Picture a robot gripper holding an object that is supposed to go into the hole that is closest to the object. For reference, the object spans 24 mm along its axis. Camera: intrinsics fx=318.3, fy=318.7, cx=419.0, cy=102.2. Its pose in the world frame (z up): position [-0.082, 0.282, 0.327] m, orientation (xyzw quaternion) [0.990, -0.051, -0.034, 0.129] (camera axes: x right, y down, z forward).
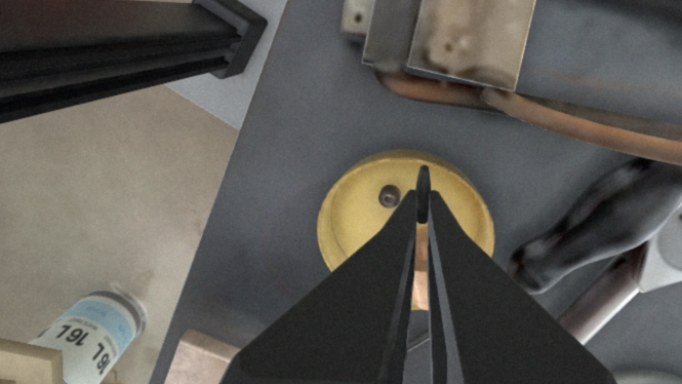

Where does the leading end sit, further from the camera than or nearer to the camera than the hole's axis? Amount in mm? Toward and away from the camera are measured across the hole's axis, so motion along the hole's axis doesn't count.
3.2 mm nearer
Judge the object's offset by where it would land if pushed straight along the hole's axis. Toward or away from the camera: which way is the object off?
Toward the camera
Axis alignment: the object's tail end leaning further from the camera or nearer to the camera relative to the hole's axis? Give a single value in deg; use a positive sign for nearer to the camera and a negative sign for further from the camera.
0
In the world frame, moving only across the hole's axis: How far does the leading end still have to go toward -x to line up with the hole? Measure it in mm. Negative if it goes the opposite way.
+1.7
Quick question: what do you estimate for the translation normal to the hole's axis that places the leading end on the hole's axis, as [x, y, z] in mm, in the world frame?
[-1.7, 0.7, -2.9]
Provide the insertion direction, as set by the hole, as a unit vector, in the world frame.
[0.00, -0.97, -0.24]
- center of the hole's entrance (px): (424, 250)
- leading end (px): (422, 219)
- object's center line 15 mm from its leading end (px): (423, 187)
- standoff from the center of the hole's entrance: 21.3 mm
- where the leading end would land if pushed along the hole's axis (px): (428, 257)
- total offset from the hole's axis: 3.4 mm
